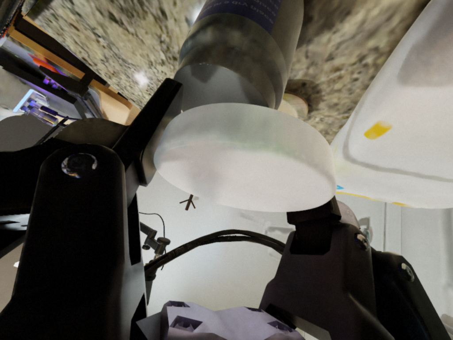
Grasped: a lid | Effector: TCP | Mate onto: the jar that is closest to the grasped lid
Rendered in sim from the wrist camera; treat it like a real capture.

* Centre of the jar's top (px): (220, 114)
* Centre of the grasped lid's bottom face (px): (239, 167)
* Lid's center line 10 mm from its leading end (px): (235, 189)
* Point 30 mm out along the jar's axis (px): (201, 160)
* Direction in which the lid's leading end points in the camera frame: [0.20, -0.88, 0.43]
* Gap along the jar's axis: 31 mm
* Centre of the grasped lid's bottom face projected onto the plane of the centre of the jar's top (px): (258, 111)
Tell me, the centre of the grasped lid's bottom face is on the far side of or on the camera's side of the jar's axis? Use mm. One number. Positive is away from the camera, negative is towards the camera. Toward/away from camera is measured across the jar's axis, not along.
-14
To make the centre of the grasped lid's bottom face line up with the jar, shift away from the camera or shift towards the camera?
Away
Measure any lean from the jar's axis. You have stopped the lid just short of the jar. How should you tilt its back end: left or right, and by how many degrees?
Left, 5°
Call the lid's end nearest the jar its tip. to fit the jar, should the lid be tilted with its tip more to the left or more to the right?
right
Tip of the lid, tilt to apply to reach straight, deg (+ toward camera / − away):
11°
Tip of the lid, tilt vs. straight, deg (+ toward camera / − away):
-11°
